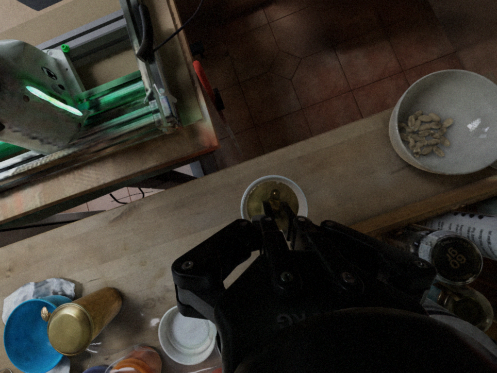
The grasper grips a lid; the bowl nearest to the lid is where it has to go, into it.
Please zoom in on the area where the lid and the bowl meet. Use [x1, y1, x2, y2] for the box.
[220, 130, 350, 260]
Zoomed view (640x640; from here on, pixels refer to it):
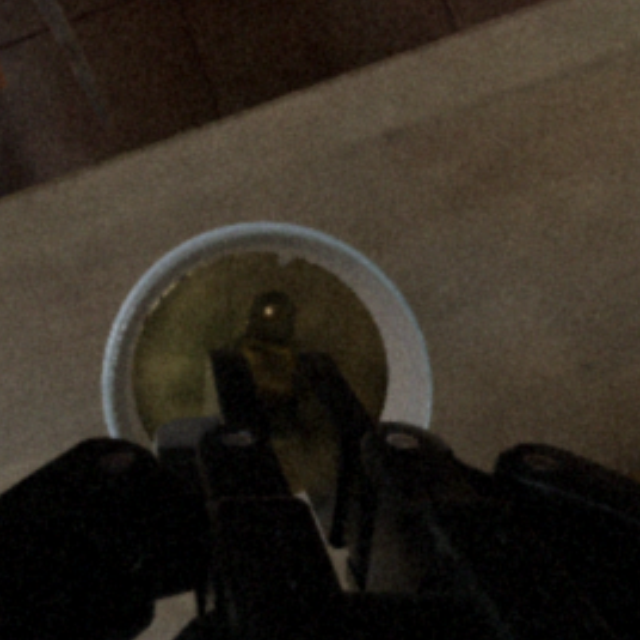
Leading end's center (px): [257, 377]
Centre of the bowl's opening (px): [267, 389]
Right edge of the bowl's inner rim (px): [428, 391]
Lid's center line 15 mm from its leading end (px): [262, 395]
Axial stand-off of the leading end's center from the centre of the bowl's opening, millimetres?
Unclear when looking along the axis: probably 8 to 31 mm. A side view would help.
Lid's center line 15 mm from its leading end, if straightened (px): [261, 381]
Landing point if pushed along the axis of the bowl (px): [252, 370]
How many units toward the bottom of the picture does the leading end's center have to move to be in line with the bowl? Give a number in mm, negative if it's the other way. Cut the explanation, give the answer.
5
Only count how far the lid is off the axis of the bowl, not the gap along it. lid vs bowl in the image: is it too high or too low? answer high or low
high
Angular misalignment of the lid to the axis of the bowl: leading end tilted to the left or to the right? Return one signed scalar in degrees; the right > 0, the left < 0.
-1
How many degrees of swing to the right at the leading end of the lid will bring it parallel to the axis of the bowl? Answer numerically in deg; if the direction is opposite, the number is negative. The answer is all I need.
1
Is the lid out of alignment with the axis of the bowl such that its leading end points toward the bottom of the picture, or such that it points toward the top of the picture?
Up
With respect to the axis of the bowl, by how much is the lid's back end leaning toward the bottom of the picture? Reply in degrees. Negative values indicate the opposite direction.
12
